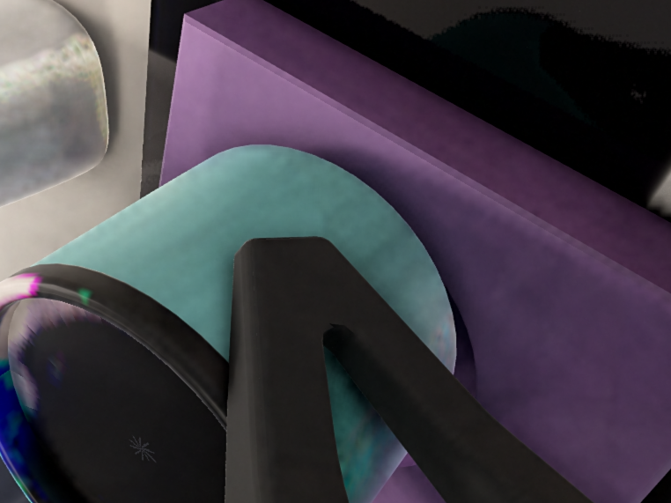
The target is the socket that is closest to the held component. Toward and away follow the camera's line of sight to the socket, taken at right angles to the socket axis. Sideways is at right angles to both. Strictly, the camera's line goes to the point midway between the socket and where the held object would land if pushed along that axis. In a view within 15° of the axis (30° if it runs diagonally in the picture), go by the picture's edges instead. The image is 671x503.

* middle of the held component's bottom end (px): (306, 296)
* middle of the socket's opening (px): (326, 334)
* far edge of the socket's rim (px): (254, 396)
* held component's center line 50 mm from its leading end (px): (116, 472)
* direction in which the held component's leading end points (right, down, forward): [0.52, -0.43, 0.73]
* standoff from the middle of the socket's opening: 6.1 mm
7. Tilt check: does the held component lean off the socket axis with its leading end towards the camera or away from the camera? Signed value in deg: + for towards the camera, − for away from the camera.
-0.5
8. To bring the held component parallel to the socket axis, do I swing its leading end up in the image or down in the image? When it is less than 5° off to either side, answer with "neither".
neither
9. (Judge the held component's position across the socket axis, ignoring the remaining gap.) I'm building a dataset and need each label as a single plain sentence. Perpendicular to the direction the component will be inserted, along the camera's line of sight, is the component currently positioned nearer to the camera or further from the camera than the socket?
It is positioned nearer to the camera.
